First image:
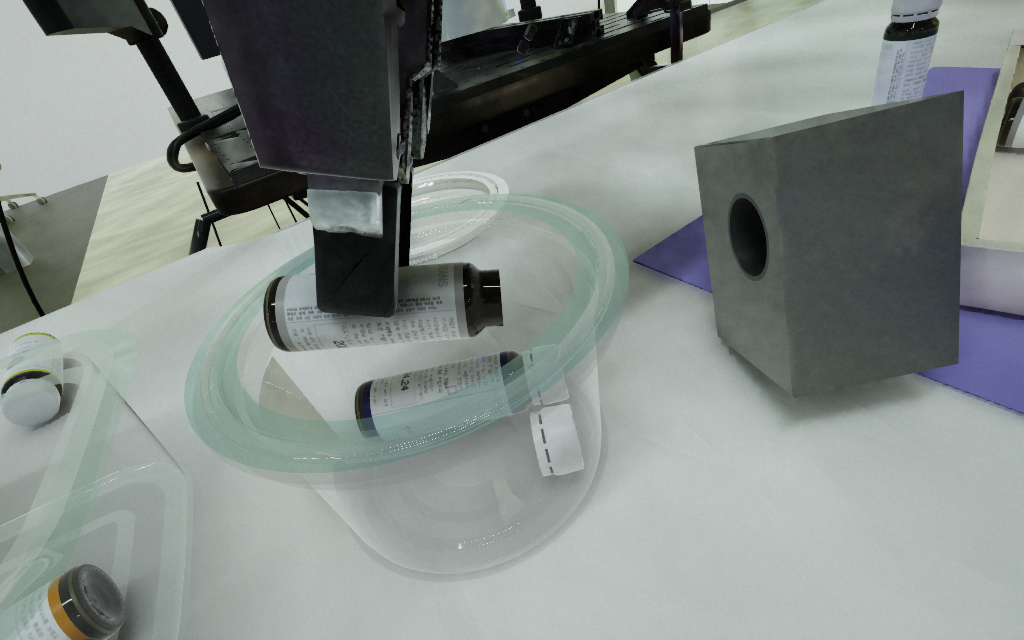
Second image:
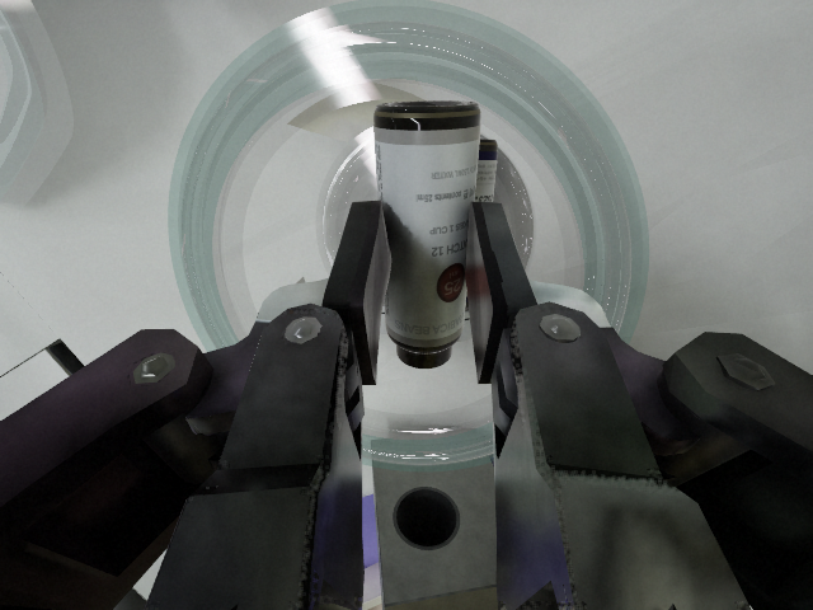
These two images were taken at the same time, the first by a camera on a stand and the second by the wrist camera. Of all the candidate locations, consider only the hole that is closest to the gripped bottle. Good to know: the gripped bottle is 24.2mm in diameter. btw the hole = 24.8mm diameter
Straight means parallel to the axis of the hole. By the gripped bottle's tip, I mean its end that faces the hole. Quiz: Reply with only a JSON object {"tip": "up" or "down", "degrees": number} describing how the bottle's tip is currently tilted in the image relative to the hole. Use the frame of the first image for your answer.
{"tip": "down", "degrees": 9}

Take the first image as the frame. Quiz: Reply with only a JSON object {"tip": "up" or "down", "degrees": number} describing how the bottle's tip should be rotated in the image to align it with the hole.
{"tip": "up", "degrees": 9}

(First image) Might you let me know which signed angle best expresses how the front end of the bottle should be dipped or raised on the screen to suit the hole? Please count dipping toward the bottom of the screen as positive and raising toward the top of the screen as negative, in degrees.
-9°

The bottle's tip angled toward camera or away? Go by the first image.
away

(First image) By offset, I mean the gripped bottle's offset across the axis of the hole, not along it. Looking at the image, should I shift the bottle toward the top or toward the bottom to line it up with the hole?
Shift it toward the top of the image.

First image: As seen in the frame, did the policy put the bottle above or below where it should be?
Below

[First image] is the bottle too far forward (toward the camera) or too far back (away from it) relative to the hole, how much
too far forward, 2.0 mm
